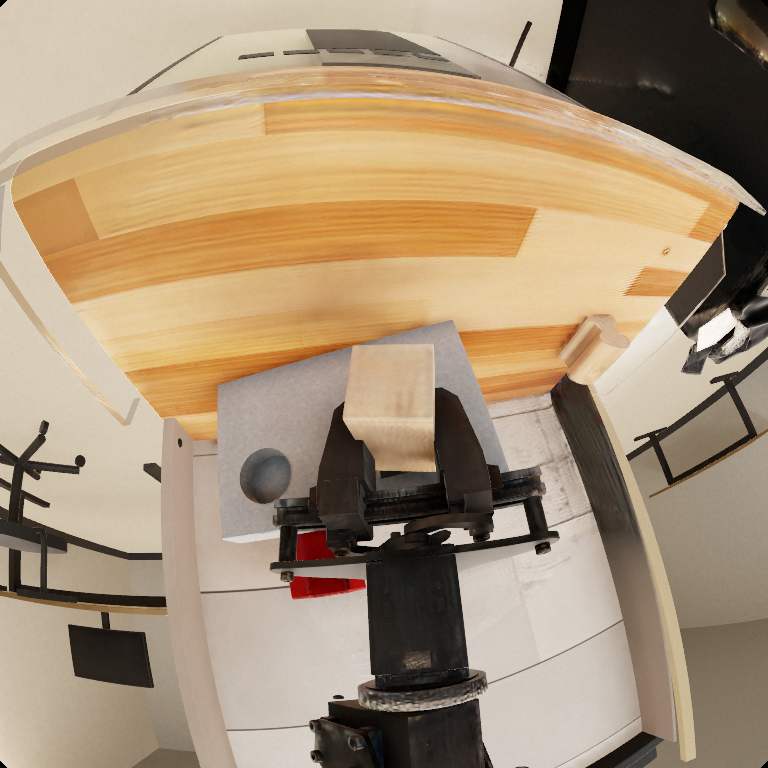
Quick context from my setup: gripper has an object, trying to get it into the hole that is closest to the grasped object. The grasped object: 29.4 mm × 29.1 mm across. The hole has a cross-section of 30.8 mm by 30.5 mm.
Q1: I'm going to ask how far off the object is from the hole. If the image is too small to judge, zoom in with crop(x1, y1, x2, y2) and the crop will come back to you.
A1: crop(320, 370, 480, 530)
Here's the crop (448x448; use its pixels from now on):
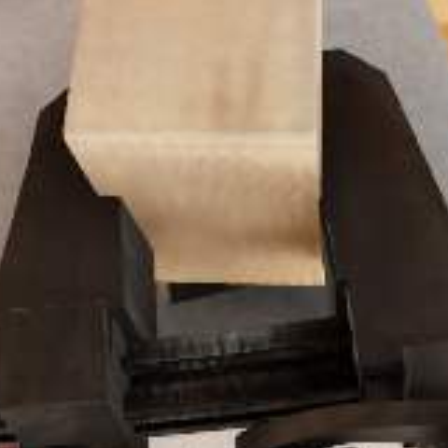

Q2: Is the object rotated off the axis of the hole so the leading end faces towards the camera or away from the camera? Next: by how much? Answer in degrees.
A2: 0°

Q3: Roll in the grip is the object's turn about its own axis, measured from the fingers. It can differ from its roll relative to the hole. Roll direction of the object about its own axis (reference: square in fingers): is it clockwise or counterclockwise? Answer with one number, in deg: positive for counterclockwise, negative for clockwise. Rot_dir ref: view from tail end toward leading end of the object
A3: -9

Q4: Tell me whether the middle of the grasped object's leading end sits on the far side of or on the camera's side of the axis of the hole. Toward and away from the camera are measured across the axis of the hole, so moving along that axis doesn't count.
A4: camera's side

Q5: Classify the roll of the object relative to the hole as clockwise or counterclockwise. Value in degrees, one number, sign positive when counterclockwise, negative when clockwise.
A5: -16

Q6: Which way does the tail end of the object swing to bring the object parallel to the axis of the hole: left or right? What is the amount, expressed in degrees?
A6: 1° left

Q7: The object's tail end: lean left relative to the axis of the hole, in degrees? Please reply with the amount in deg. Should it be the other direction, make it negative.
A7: -1

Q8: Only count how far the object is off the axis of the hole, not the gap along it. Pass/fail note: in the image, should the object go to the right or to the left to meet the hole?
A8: To the left

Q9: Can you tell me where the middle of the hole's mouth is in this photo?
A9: (230, 202)

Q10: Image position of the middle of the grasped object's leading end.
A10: (241, 202)

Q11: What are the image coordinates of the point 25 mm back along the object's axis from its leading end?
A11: (226, 145)

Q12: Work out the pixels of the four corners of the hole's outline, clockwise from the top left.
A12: (129, 146), (292, 102), (338, 261), (163, 306)

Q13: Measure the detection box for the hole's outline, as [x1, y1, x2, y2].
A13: [129, 102, 338, 306]

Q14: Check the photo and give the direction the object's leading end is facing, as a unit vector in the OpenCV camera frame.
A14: [0.14, 0.48, 0.86]

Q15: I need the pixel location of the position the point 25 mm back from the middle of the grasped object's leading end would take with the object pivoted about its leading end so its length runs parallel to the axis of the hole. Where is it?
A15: (223, 147)

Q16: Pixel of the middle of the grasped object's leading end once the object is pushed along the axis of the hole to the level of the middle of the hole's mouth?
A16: (243, 208)
